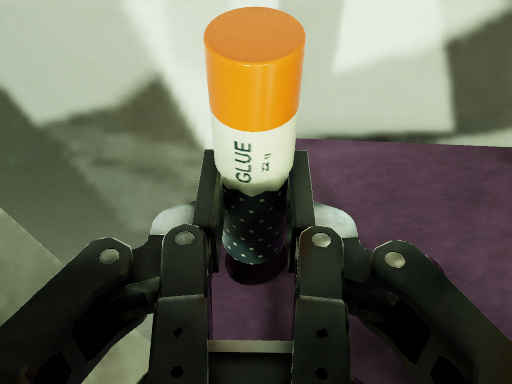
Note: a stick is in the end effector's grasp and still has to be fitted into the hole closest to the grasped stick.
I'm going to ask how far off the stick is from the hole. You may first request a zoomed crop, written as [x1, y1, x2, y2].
[80, 60, 380, 360]
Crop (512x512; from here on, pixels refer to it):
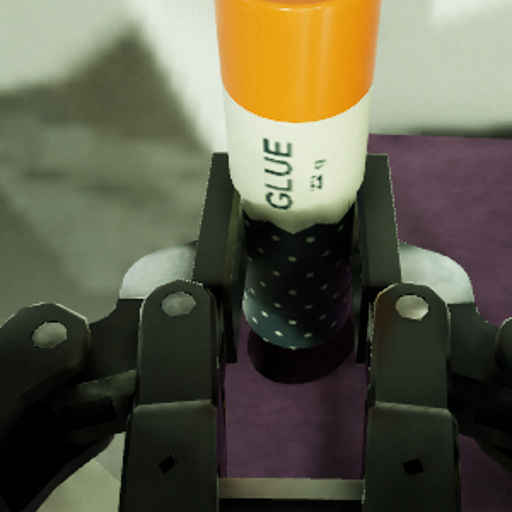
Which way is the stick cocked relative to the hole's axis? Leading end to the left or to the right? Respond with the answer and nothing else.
left
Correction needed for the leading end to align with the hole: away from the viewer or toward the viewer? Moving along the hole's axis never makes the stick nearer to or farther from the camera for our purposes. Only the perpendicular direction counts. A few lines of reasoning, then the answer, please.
Leading end at (296, 302), hole at (301, 335)
Gap along the axis ≈ 4.9 mm
Pushed straight in, it lands at (302, 315)
Its miss has a component of 19.0 px away from the viewer
Scale that way ≈ 3.17 px/mm
Offset = 19.0 / 3.17 = 6.0 mm
Final answer: toward
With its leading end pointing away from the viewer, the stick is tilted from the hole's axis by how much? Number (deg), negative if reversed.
11
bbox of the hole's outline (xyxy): [247, 291, 357, 384]
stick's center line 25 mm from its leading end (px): (295, 239)
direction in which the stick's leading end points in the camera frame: [0.01, 0.62, 0.78]
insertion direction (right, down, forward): [0.25, 0.69, 0.68]
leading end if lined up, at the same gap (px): (296, 323)
